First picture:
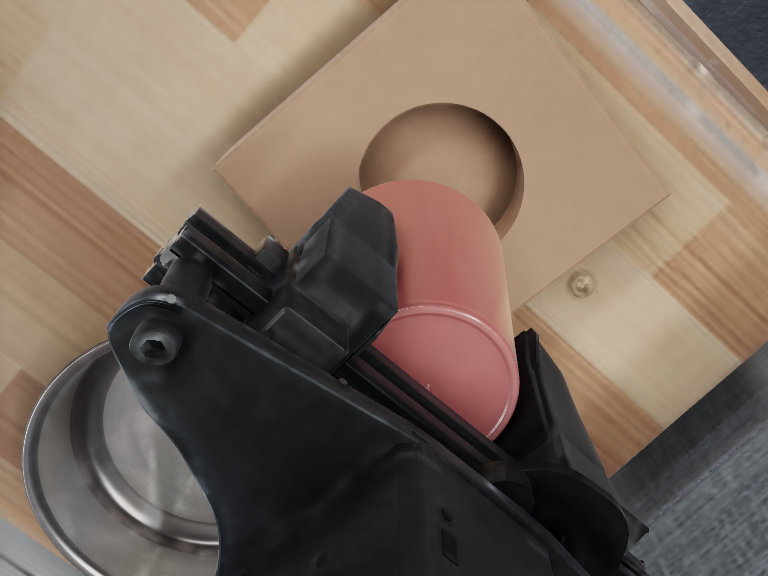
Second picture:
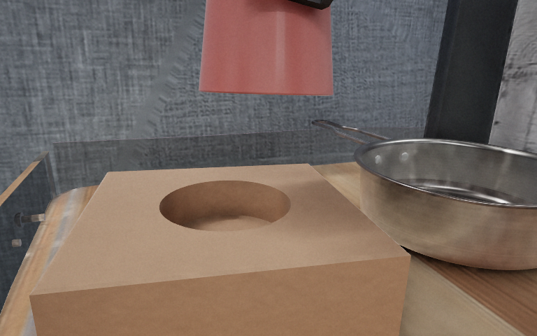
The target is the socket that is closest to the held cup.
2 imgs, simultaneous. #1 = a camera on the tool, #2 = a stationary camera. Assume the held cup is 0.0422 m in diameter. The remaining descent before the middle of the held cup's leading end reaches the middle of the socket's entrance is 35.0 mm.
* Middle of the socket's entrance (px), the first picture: (440, 187)
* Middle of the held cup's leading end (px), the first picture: (409, 269)
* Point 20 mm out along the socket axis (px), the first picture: (444, 206)
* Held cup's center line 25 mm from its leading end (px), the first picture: (416, 318)
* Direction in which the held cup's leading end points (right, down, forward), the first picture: [-0.03, -0.41, 0.91]
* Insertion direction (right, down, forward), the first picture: [0.01, -0.34, 0.94]
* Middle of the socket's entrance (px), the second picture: (226, 201)
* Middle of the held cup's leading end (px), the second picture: (266, 93)
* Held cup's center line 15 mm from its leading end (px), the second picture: (267, 43)
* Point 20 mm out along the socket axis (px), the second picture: (225, 142)
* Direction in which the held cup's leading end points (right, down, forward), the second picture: [-0.03, 0.98, 0.21]
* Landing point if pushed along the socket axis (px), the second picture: (264, 196)
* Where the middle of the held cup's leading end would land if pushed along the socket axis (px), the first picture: (407, 226)
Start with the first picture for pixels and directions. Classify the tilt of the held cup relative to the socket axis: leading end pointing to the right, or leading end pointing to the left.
Left
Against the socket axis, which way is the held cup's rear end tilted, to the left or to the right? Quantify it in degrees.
2° right
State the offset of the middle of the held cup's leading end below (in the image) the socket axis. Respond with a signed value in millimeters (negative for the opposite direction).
11
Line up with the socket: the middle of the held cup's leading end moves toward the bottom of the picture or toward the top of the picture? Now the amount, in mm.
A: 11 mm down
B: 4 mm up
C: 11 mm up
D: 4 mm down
C
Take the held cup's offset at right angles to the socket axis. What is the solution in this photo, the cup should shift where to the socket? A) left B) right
B
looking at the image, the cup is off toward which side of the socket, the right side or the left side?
the left side
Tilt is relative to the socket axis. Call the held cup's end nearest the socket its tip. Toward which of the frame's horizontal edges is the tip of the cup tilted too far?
Toward the top edge
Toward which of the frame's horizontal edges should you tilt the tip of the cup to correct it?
Toward the bottom edge
